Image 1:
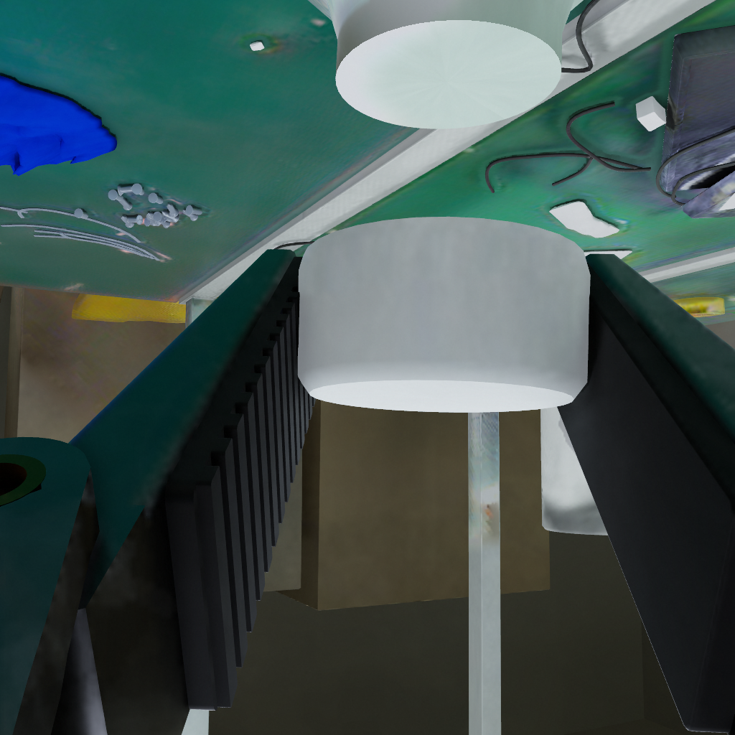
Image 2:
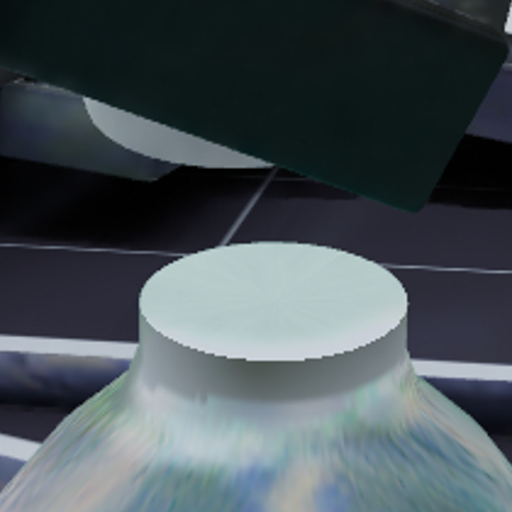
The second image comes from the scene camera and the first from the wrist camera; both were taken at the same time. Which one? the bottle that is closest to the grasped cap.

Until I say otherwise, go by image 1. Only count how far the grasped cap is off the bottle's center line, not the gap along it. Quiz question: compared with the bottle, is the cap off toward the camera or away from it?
Toward it
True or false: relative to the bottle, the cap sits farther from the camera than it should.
False
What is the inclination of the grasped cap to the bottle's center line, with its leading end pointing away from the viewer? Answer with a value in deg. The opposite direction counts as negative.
2.6
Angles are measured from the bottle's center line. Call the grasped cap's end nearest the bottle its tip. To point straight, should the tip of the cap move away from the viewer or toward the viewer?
toward
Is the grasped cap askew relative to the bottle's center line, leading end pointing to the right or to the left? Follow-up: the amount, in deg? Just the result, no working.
right, 1.2°
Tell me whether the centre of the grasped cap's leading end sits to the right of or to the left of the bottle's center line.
left
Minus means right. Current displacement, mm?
0.7 mm
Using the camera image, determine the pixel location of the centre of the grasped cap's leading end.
[442, 265]
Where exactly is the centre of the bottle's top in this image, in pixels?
[446, 82]
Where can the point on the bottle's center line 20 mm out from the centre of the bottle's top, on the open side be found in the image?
[447, 226]
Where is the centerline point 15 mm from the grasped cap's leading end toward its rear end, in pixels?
[439, 382]
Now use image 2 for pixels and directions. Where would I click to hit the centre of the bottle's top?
[273, 300]
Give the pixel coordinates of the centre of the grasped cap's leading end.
[245, 95]
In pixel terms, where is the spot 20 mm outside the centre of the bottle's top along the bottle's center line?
[274, 138]
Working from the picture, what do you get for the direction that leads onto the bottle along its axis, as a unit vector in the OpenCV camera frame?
[0.02, 0.88, 0.47]
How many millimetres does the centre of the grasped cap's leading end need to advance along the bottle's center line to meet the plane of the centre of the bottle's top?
26.1 mm
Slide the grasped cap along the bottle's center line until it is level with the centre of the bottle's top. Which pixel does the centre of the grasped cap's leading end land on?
[244, 308]
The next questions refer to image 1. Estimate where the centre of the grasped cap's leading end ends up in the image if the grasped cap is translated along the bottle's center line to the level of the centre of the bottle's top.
[441, 68]
